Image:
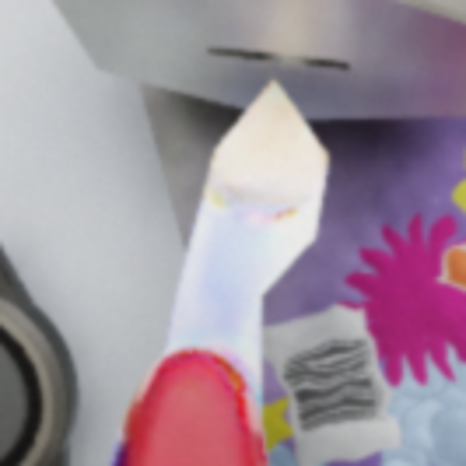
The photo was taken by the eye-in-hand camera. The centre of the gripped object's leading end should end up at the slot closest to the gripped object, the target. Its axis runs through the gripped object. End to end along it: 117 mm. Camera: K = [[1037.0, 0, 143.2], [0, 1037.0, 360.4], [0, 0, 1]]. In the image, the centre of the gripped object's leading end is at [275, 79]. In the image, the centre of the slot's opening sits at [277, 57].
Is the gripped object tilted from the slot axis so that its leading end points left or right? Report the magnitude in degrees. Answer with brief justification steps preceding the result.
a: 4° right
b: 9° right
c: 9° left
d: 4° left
Leading end at [275, 79]
30 mm back along its center line: [251, 343]
If it were straight, that would be at [231, 341]
The difference has a component of 20.0 px right
At about 8.87 px/mm, that's 20.0 / 8.87 = 2.3 mm
Its rear end leans asin(2.3 / 30) = 4° that way, so its leading end points left
Answer: d
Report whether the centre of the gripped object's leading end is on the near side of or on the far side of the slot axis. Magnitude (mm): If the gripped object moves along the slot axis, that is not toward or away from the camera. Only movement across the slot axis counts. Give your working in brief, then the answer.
Leading end at [275, 79], slot at [277, 57]
Gap along the axis ≈ 1.2 mm
Pushed straight in, it lands at [277, 69]
Its miss has a component of 11.5 px to the far side
Scale that way ≈ 2.73 px/mm
Offset = 11.5 / 2.73 = 4.2 mm
Answer: 4.2 mm to the far side
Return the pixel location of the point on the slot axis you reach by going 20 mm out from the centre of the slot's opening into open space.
[247, 238]
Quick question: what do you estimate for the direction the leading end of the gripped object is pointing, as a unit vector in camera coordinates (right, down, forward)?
[0.09, -1.00, -0.01]
